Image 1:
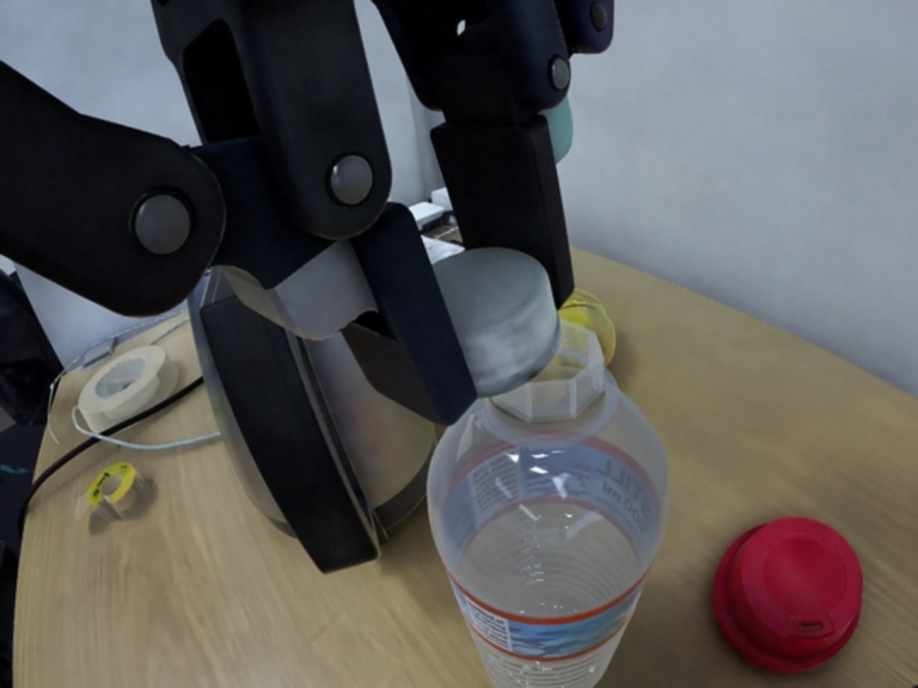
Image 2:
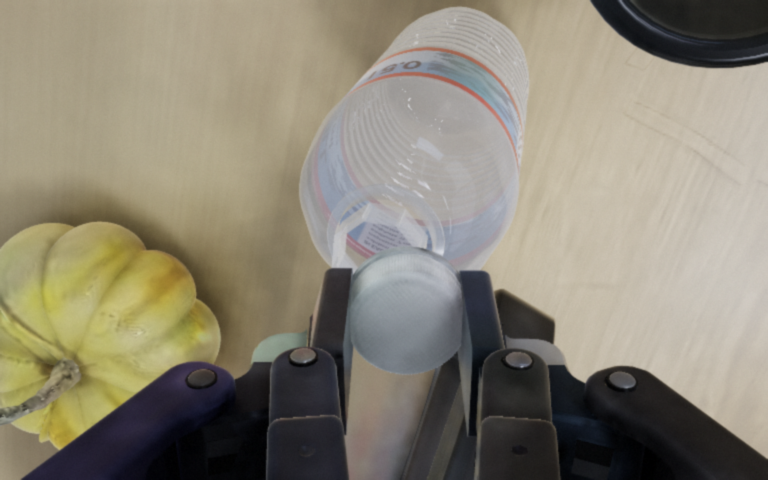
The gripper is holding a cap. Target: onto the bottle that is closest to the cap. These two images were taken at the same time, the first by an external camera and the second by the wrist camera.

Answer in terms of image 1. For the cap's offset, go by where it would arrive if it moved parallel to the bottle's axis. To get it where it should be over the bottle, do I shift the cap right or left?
right

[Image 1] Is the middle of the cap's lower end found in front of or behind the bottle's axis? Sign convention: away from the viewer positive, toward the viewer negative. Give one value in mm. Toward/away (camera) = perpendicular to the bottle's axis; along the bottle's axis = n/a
-1.3

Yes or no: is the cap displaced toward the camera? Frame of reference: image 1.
Yes

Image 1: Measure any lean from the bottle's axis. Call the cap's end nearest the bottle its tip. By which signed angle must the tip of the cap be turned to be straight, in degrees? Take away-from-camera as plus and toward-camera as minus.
-8°

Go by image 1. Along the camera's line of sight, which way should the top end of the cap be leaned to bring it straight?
Away from the camera

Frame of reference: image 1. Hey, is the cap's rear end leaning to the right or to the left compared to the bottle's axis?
Left

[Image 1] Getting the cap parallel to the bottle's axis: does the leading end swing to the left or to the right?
Left

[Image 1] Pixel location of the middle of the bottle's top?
(544, 349)

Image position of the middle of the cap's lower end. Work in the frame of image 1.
(484, 340)

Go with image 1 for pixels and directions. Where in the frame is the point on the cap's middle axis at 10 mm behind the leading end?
(472, 299)

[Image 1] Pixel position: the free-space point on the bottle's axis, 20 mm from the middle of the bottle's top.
(538, 255)

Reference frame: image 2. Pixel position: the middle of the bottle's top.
(376, 259)

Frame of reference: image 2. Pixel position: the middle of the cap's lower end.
(406, 299)

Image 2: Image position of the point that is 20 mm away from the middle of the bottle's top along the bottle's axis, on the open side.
(358, 299)

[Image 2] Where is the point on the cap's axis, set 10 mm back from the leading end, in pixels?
(407, 321)

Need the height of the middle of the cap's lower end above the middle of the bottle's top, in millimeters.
4.4

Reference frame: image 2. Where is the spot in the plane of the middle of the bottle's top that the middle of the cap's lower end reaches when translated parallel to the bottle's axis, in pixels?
(409, 290)

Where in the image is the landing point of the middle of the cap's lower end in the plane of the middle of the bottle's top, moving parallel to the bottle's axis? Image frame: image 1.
(487, 359)

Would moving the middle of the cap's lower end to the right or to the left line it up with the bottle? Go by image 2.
Left

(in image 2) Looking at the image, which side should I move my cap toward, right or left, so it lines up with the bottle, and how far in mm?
Left, 10.3 mm
